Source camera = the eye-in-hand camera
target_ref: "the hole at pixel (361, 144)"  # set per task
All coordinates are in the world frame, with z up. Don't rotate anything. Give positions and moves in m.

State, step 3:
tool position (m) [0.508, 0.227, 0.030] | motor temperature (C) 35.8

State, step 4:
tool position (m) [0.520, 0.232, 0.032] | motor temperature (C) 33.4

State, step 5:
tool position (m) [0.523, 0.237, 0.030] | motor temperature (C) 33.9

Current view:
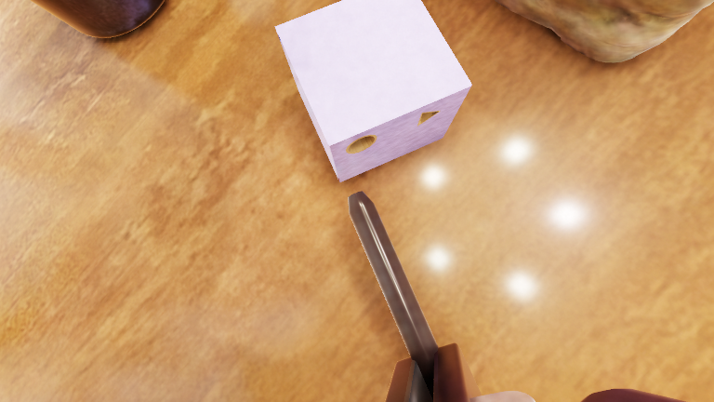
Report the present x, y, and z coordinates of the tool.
[0.523, 0.237, 0.030]
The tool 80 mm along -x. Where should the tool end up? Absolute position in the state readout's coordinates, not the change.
[0.443, 0.237, 0.030]
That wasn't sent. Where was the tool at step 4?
[0.520, 0.232, 0.032]
